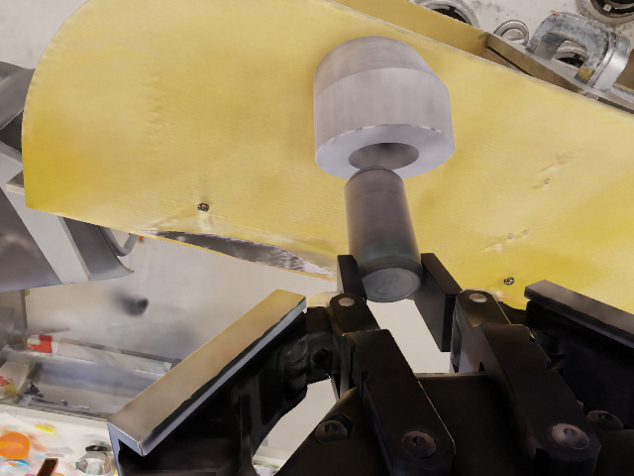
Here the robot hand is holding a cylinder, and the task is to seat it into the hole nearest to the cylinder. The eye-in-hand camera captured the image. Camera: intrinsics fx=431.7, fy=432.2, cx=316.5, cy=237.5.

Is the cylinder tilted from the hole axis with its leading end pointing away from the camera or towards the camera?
away
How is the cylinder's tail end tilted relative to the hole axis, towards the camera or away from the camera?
towards
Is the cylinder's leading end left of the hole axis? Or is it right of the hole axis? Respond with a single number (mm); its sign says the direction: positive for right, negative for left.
-5.5
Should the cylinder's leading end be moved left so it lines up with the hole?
no
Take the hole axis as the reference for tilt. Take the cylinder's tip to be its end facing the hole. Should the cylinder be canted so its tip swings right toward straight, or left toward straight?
Right
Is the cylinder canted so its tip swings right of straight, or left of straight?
Left
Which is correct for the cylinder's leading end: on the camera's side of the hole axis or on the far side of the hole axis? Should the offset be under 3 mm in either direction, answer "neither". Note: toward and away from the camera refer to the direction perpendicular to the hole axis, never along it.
neither
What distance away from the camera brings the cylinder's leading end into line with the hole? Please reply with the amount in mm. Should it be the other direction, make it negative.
-0.4
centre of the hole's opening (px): [383, 158]
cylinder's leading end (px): [372, 186]
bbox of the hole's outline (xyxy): [348, 142, 419, 171]
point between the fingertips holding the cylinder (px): [383, 272]
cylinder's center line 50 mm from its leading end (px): [387, 277]
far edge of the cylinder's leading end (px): [375, 205]
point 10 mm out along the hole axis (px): [384, 178]
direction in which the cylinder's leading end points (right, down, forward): [-0.03, -0.76, 0.65]
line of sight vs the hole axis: 67 degrees
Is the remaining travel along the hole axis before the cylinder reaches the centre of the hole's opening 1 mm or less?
no
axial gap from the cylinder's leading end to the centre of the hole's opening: 13.0 mm
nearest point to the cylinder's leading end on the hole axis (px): [385, 184]
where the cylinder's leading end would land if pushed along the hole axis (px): [371, 159]
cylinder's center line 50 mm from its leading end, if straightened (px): [378, 297]
